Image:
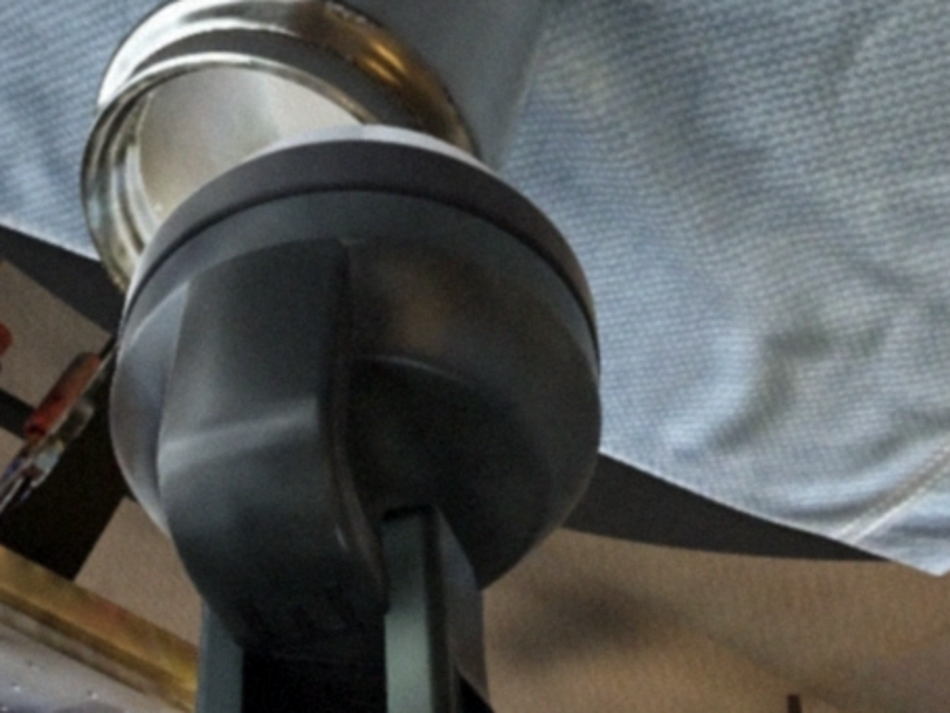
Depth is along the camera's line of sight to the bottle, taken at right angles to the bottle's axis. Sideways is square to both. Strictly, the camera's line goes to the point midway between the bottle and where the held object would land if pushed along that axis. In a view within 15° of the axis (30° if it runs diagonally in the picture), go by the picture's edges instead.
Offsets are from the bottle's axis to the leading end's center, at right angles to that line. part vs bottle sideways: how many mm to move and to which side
22.7 mm, left
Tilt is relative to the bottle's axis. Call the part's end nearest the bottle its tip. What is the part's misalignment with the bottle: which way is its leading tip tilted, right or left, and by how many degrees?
Left, 10.4 degrees
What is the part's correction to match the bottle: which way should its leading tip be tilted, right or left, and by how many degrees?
Right, 10.4 degrees
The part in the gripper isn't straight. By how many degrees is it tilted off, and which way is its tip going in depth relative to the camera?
7.0°, tip away from the camera
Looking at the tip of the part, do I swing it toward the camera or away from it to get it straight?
Toward
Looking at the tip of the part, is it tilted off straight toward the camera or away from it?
Away
